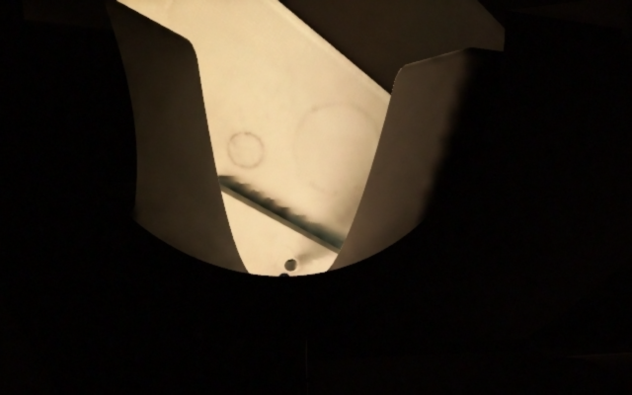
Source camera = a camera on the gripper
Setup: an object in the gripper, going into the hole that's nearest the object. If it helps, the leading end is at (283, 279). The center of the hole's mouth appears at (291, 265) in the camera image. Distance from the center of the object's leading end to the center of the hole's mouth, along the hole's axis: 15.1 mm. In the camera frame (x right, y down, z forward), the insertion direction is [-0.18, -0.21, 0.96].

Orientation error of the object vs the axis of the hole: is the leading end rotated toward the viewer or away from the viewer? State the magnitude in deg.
Hard to tell from this view: probably between 20° toward and 21° away. I'd look again from closer, or from another side.
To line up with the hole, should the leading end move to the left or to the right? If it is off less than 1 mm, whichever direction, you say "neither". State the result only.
right
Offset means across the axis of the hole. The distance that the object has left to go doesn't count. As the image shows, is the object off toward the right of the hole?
No
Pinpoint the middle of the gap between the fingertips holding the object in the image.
(284, 286)
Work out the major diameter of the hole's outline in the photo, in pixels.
13 px
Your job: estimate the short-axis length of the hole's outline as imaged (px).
12 px
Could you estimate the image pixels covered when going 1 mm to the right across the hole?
1.5
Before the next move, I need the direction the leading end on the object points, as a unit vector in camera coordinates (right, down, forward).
[-0.16, 0.01, 0.99]
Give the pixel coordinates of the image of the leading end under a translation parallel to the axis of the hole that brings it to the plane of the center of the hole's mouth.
(282, 266)
